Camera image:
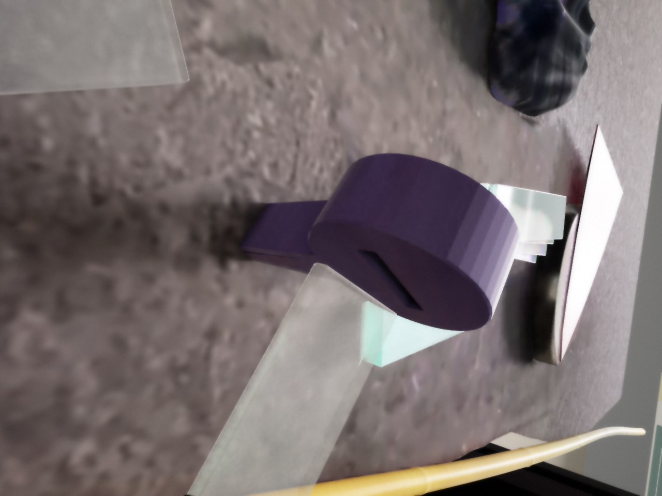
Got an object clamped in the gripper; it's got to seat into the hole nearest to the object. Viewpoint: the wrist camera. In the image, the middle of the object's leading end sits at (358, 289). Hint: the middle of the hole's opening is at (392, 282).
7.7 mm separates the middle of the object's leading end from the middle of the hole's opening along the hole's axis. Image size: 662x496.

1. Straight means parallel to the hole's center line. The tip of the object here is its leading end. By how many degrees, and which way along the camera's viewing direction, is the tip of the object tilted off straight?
9° toward the camera

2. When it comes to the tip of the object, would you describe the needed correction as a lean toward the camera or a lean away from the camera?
Away

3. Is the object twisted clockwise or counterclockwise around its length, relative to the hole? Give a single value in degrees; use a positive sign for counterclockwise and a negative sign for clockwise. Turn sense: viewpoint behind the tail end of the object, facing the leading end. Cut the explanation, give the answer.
9

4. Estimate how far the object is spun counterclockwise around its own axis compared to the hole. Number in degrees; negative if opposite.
9

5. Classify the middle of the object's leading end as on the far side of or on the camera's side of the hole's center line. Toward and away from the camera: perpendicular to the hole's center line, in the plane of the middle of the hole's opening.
Camera's side

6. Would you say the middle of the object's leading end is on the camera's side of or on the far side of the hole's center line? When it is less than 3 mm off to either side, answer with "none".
Camera's side

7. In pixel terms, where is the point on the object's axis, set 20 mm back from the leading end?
(321, 362)

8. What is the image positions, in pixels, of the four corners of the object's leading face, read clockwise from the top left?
(314, 261), (325, 263), (399, 315), (386, 310)

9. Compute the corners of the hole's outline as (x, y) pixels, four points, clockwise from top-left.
(356, 249), (375, 251), (424, 311), (405, 306)

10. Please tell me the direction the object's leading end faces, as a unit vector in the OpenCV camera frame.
[0.47, -0.86, 0.21]

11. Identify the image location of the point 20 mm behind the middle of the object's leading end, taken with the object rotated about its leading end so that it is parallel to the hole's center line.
(321, 361)

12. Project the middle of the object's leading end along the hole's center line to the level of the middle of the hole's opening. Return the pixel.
(372, 264)
